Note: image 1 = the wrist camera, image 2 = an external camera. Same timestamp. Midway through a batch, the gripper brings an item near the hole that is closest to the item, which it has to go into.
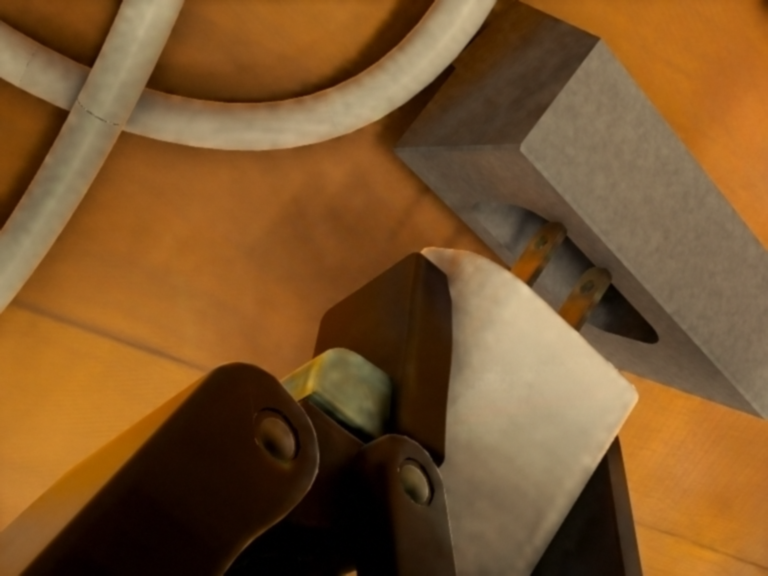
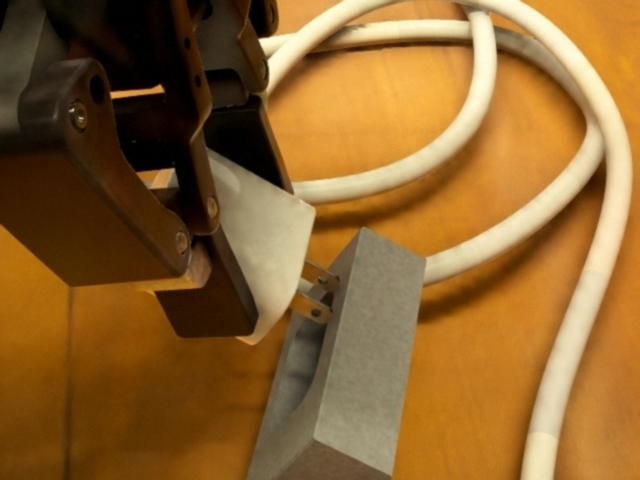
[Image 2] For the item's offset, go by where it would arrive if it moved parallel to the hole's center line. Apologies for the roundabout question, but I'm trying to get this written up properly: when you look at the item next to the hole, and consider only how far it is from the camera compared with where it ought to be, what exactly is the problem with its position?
It's too close to the camera
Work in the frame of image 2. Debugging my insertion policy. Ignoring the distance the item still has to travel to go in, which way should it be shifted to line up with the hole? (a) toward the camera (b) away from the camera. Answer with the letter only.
b
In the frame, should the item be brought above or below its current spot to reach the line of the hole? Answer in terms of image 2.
Below
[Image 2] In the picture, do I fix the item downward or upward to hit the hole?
Fix it downward in the picture.
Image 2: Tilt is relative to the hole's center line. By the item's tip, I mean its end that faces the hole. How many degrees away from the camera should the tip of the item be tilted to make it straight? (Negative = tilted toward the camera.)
-3°
